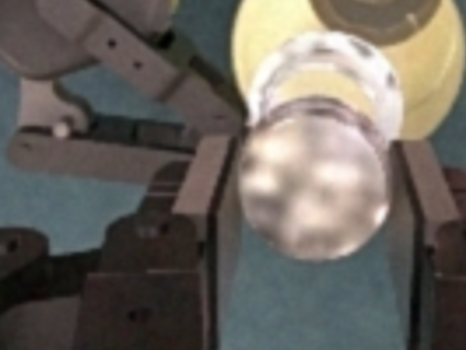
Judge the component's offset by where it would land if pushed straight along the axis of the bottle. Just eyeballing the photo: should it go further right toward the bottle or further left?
It should go further left.
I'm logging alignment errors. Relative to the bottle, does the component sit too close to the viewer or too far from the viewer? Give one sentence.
It sits too far from the viewer.
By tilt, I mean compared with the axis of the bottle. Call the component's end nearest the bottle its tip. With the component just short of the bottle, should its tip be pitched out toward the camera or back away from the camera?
Out toward the camera
